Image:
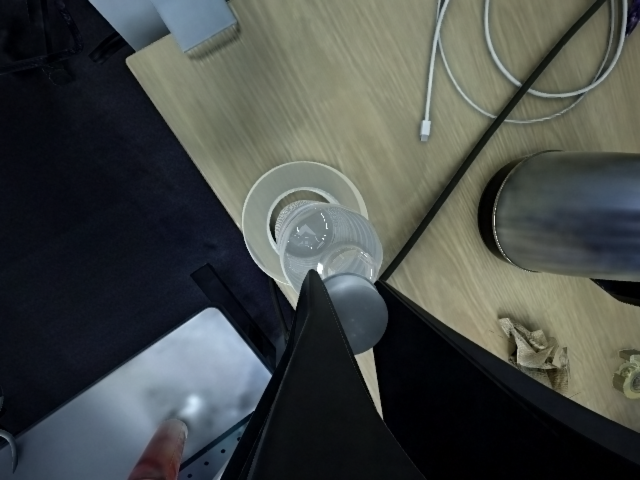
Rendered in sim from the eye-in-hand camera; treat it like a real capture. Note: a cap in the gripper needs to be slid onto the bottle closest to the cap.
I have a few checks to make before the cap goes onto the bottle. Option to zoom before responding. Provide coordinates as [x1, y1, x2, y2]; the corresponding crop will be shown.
[240, 250, 390, 400]
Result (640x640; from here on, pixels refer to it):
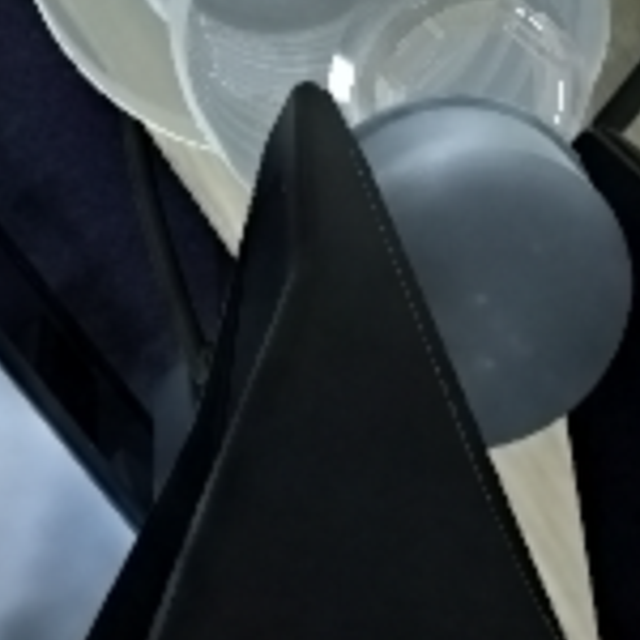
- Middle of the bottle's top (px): (485, 114)
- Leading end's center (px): (443, 245)
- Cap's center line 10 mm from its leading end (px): (474, 296)
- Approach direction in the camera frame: [-0.18, -0.16, 0.97]
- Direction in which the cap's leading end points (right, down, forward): [-0.18, -0.19, 0.97]
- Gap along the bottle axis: 23 mm
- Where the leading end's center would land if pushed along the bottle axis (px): (388, 162)
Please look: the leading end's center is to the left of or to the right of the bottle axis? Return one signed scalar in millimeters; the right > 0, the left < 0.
-11
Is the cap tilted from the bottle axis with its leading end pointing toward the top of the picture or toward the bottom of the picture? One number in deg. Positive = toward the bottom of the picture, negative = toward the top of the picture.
-2
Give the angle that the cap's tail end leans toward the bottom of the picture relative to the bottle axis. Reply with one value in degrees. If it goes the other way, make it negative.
2
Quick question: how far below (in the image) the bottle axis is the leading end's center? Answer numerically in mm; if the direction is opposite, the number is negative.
5
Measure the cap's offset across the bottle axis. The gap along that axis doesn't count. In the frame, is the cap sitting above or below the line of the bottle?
Below
